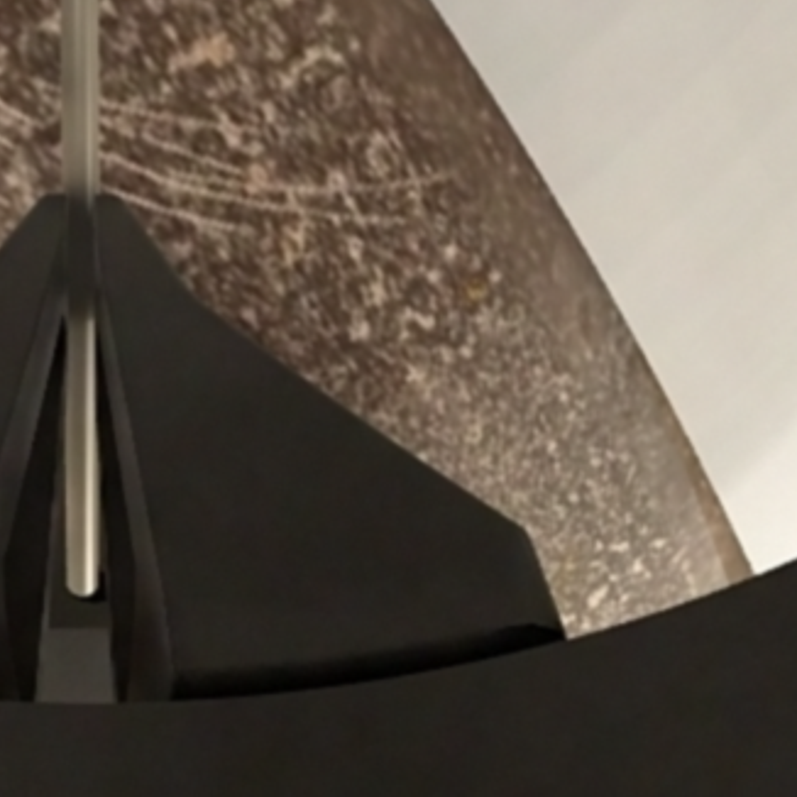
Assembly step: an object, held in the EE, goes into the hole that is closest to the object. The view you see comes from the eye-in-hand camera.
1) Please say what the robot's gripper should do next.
Shift the object 2 mm right and 7 mm away from the camera. Then slide it straight in.
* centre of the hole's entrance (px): (95, 586)
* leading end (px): (82, 588)
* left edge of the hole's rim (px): (69, 587)
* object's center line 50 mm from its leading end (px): (81, 310)
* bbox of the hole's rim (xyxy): [69, 570, 121, 603]
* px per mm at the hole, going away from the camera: 4.0
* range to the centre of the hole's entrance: 15.8 cm
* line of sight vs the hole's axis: 46.6°
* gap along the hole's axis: 6 mm
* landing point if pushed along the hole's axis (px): (83, 614)
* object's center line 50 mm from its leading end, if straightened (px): (74, 309)
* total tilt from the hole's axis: 1.2°
